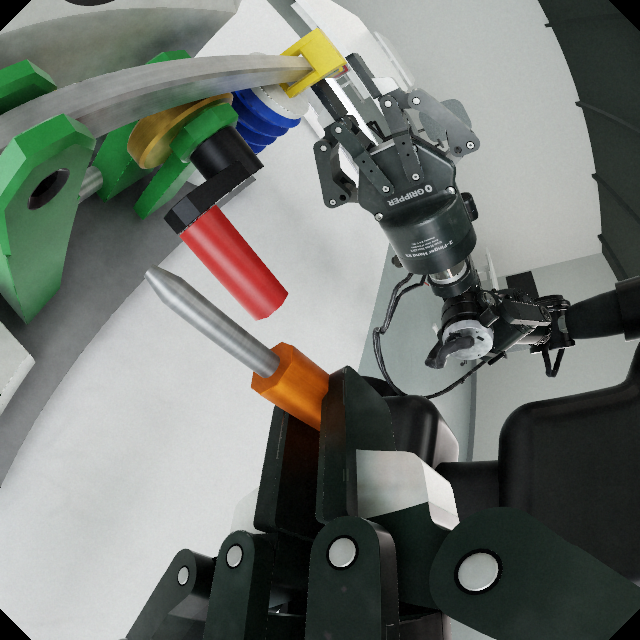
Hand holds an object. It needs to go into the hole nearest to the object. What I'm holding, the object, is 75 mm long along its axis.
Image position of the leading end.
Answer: x=148, y=269
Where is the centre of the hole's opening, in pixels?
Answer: x=48, y=189
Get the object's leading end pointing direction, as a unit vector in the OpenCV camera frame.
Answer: [-0.63, -0.59, -0.50]
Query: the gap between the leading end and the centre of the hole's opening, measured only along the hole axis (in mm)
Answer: 26.5 mm
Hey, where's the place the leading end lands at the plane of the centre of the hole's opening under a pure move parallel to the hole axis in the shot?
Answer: x=67, y=169
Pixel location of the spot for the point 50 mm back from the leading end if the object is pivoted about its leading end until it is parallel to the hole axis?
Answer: x=301, y=418
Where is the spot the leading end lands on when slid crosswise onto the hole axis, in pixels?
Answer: x=130, y=288
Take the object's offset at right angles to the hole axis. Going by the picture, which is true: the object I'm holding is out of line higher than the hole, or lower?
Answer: higher
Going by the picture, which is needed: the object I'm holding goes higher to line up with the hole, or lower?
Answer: lower
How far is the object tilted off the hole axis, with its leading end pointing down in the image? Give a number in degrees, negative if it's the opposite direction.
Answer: 7
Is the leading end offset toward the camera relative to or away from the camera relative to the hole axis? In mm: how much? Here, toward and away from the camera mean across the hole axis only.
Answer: Toward, 0.9 mm
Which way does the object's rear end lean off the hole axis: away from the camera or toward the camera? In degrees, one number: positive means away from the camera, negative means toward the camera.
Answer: -2
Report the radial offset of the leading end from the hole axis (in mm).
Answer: 5.0 mm
